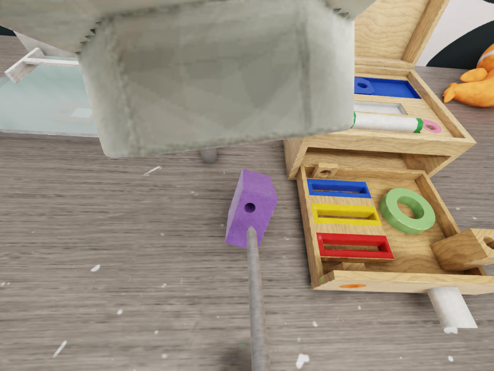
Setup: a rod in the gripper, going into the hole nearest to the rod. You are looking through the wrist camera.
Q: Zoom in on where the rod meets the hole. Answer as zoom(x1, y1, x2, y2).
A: zoom(190, 180, 290, 280)
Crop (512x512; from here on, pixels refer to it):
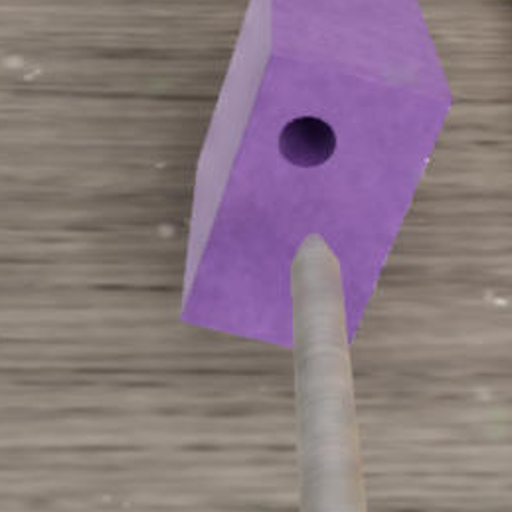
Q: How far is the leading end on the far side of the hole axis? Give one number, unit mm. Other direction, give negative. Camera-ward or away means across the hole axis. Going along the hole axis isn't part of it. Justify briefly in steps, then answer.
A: Leading end at (313, 239), hole at (307, 142)
Gap along the axis ≈ 18.8 mm
Pushed straight in, it lands at (307, 163)
Its miss has a component of 20.7 px further from the camera
Scale that way ≈ 6.11 px/mm
Offset = 20.7 / 6.11 = 3.4 mm
Final answer: 3.4
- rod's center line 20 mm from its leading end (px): (320, 346)
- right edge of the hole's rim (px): (336, 140)
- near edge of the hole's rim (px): (305, 116)
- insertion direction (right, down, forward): [-0.02, -0.39, 0.92]
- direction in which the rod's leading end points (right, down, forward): [-0.03, -0.40, 0.92]
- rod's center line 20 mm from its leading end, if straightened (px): (320, 344)
